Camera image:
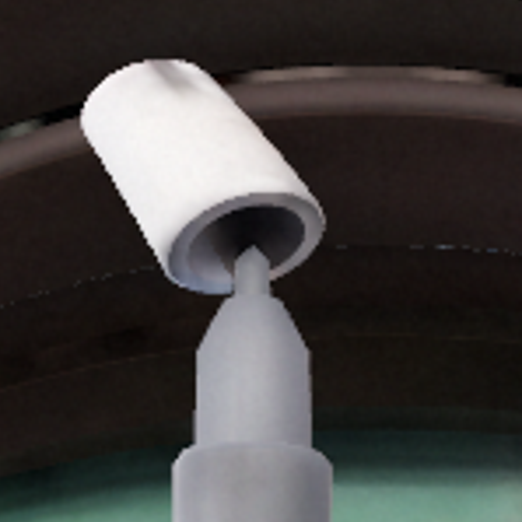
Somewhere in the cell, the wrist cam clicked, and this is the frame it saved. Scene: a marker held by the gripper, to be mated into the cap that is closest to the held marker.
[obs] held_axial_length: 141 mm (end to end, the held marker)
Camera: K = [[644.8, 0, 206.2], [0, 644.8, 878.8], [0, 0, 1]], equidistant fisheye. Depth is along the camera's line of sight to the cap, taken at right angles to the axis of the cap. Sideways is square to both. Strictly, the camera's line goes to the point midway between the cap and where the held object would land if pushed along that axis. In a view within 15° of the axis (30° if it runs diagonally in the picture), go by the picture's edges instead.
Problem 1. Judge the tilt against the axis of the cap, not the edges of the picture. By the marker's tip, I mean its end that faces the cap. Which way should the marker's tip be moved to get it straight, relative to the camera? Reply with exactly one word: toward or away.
away

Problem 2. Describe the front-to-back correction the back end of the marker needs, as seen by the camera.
Leaning toward the camera

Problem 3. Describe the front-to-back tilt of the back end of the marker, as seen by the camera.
Leaning away from the camera

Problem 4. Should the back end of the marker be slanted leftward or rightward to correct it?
It should be slanted rightward.
